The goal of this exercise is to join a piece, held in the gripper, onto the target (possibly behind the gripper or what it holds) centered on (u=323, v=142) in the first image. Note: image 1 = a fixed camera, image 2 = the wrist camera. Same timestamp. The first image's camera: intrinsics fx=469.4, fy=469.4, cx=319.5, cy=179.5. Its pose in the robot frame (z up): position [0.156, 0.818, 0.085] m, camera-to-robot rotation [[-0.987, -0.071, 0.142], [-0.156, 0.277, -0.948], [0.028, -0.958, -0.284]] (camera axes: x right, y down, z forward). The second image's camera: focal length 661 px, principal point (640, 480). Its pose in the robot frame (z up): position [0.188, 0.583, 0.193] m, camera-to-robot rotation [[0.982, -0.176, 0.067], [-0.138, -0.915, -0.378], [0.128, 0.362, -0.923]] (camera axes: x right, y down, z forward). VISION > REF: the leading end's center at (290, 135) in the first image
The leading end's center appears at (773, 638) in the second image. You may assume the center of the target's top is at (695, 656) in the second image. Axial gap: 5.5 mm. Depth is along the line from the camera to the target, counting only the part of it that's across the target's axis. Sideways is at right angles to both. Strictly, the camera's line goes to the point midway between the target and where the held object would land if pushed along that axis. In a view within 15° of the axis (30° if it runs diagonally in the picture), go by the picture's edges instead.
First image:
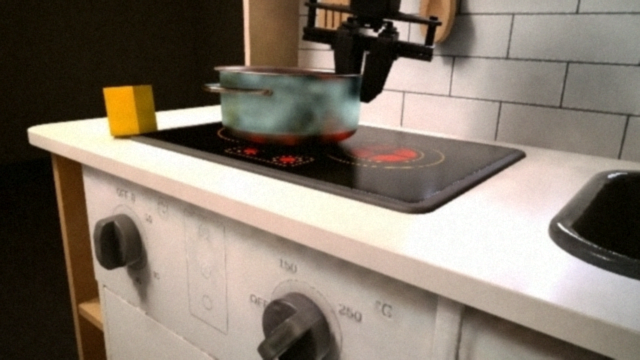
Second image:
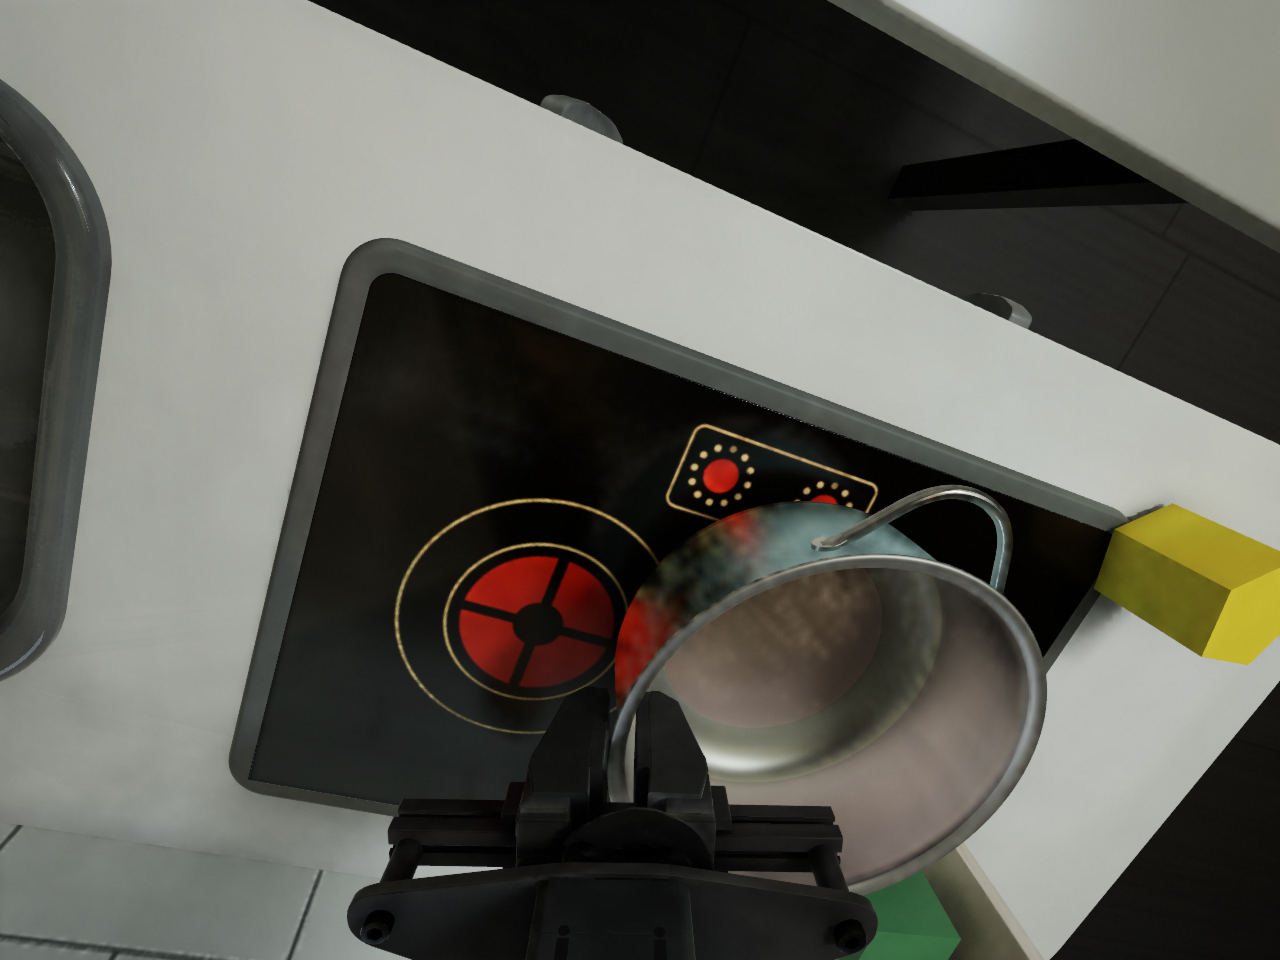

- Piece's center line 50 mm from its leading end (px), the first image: (291, 73)
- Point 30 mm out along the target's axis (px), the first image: (324, 106)
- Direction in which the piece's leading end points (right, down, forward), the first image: [-0.04, 0.96, 0.27]
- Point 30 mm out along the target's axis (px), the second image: (715, 715)
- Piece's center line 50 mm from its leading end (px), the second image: (828, 746)
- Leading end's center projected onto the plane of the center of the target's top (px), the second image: (768, 628)
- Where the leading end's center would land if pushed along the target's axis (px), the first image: (290, 141)

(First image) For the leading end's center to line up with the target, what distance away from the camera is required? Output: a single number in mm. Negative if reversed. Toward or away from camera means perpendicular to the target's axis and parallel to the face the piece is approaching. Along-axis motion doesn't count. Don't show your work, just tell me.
0.7

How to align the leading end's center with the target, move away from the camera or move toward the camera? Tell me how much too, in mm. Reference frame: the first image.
Away, 0.7 mm

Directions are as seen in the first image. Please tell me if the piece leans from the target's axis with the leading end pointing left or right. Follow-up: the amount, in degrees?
Left, 1°

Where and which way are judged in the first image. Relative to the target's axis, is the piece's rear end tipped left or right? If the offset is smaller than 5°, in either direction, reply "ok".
ok

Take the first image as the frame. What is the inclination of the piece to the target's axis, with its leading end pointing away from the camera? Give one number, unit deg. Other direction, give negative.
-1

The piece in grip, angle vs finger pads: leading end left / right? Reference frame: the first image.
Right
